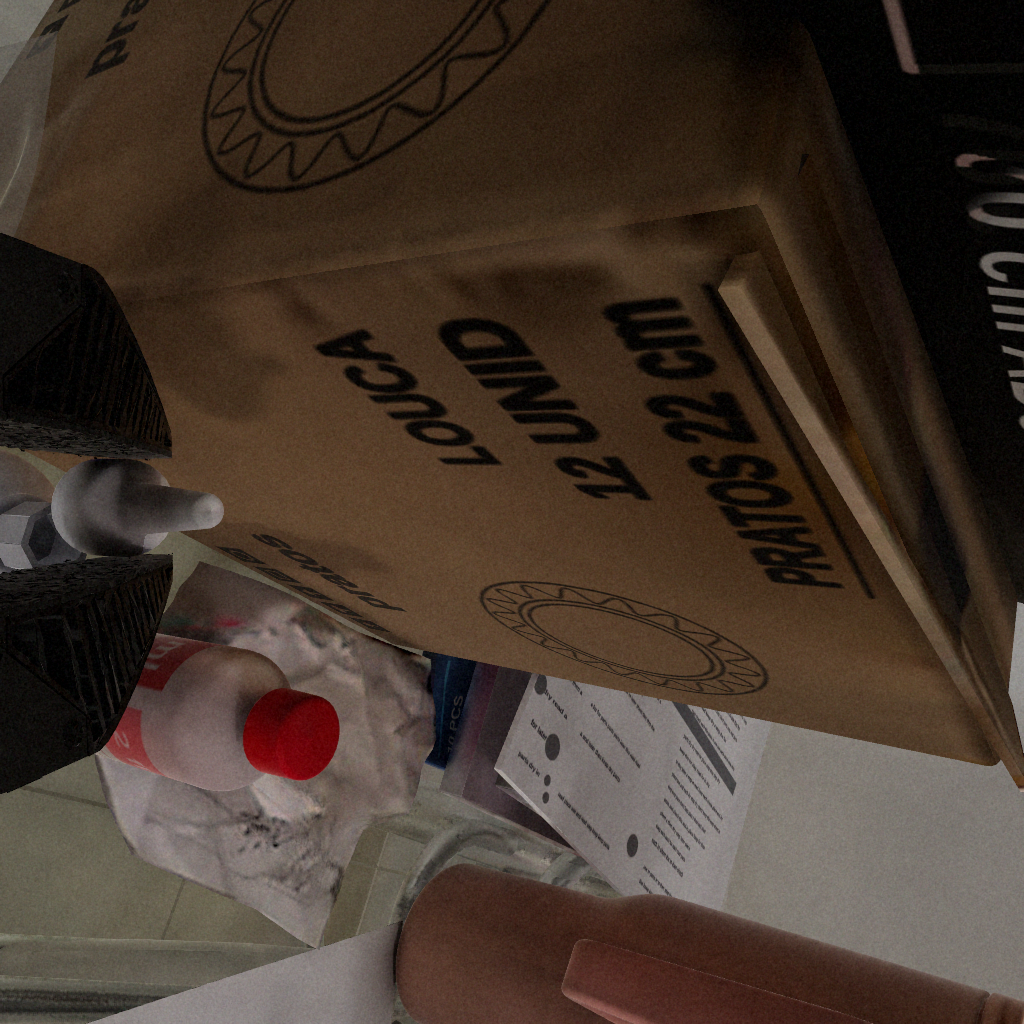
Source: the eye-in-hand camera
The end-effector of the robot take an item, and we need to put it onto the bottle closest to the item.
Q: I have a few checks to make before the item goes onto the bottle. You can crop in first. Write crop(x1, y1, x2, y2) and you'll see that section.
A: crop(0, 360, 310, 670)
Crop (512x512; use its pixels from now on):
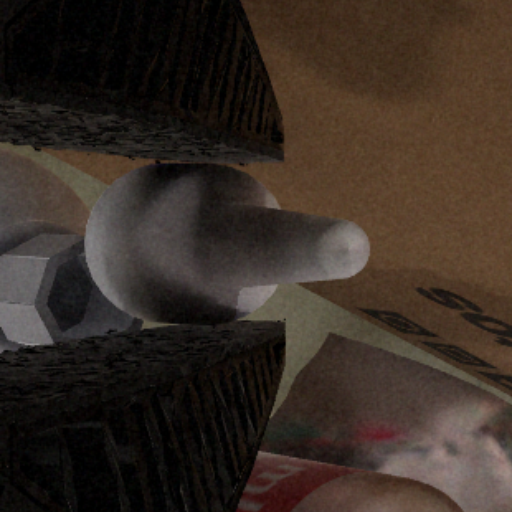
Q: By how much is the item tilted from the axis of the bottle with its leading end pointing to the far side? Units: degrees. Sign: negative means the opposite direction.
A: +6
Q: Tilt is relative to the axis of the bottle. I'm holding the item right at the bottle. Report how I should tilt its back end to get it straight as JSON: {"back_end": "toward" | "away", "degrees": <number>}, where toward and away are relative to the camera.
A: {"back_end": "away", "degrees": 6}
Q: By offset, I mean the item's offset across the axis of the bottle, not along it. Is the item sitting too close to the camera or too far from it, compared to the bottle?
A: Too far
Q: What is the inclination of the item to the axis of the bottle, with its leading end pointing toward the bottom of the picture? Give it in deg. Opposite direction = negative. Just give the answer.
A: 0
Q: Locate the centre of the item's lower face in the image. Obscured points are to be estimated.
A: [162, 242]
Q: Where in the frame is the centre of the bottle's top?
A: [95, 297]
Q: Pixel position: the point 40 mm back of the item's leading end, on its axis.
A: [336, 248]
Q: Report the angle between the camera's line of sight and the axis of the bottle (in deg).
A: 29°
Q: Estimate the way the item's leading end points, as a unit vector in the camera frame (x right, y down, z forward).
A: [-0.75, -0.02, 0.66]
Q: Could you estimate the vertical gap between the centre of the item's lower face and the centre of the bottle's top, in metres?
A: 0.0057 m
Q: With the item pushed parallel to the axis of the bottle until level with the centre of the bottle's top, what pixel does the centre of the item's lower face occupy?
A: [136, 241]
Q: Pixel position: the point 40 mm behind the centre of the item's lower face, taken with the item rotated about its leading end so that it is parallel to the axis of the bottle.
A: [373, 253]
